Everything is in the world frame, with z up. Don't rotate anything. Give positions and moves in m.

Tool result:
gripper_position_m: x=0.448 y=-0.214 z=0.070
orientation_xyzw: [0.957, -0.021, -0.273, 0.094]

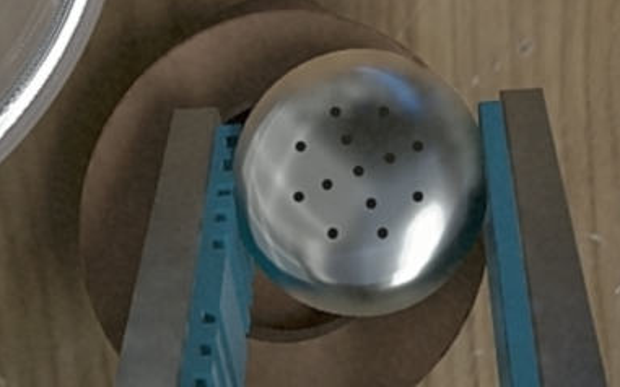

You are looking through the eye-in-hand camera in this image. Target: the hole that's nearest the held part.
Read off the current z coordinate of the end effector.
0.070 m
